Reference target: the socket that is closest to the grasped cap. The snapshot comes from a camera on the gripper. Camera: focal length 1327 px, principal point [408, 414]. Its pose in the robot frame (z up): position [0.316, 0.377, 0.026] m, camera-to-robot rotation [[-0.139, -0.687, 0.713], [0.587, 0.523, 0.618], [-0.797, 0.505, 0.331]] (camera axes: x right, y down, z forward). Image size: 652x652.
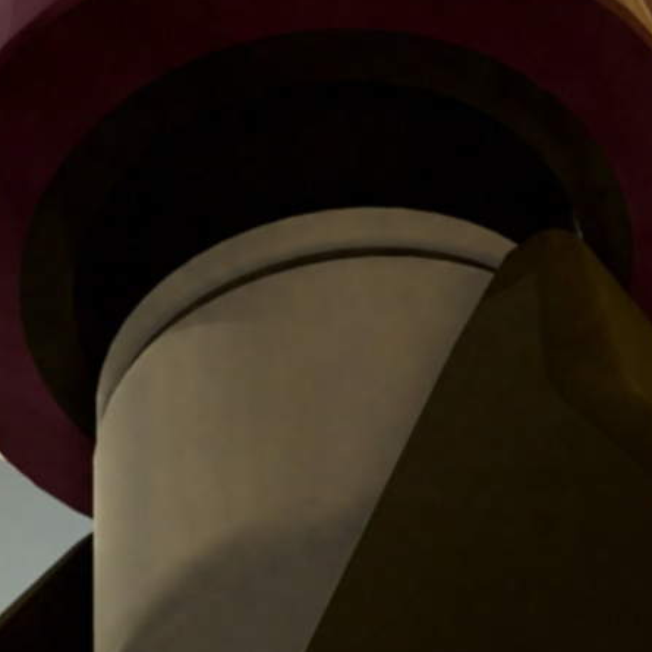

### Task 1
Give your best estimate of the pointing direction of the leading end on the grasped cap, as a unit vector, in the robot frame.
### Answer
[1.00, -0.06, -0.01]
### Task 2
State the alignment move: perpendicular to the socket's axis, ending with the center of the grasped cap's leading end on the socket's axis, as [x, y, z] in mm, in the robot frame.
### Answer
[0.0, -3.8, -2.5]
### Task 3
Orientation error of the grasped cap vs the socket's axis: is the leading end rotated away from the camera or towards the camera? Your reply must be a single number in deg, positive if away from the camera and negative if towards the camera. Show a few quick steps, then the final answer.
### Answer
If it were straight, the grasped cap would be seen about 43° from end-on
It's seen about 47° from end-on
Its rear end leans 47 - 43 = 4° away from the camera, so its leading end points towards the camera
Final answer: -4
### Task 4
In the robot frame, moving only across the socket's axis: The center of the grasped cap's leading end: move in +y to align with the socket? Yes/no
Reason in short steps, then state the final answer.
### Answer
Move right ≈ 0.1 mm, along [0.00, 0.53, -0.85]
Move away from the camera ≈ -4.5 mm, along [0.00, 0.85, 0.53]
y: 0.1 × 0.53 + -4.5 × 0.85 = -3.8 mm
Final answer: no
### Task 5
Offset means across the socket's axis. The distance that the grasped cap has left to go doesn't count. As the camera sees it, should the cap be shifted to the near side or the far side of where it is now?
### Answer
the near side
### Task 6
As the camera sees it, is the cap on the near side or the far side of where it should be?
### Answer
the far side
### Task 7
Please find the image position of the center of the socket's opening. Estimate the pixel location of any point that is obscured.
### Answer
[335, 309]
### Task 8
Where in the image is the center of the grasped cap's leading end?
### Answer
[347, 400]
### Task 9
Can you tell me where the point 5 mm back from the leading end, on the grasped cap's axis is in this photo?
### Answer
[358, 460]
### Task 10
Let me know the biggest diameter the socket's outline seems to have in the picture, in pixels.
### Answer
515 px
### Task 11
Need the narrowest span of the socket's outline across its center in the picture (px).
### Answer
400 px
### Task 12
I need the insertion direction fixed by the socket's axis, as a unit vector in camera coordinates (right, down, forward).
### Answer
[-0.14, -0.69, 0.71]
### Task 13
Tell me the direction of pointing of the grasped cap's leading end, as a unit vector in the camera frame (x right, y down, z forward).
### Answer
[-0.16, -0.72, 0.67]
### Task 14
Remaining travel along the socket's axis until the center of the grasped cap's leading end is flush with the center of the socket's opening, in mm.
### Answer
3.5 mm
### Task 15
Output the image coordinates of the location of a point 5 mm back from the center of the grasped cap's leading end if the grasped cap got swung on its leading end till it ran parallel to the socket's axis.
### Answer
[356, 457]
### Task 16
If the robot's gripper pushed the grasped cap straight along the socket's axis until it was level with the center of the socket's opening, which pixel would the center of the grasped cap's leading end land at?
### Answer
[341, 363]
